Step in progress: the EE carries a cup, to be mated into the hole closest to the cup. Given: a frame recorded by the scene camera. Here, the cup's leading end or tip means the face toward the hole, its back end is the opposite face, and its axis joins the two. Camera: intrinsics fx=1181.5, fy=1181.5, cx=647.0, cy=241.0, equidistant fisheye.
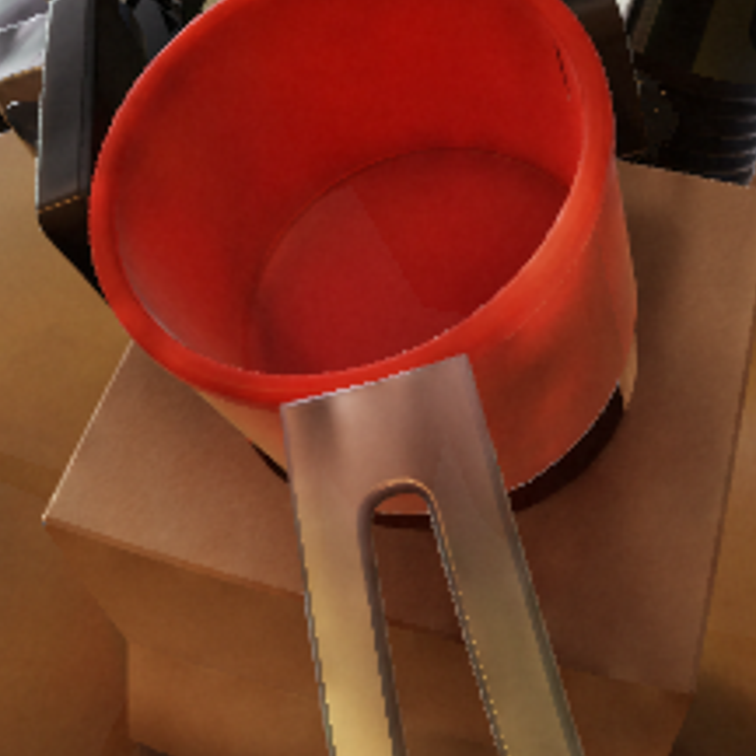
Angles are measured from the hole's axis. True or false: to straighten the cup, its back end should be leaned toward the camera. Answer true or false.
false
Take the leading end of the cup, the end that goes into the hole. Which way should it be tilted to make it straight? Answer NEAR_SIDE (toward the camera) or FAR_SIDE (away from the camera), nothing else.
NEAR_SIDE
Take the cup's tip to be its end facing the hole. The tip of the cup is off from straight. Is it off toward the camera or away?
away
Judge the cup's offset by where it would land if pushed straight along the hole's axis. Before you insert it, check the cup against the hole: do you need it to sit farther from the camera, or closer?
Farther
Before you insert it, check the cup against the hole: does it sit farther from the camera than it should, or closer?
Closer
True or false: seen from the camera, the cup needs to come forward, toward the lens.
False
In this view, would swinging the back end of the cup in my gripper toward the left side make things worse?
Yes
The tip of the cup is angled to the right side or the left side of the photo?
It is angled to the right side.
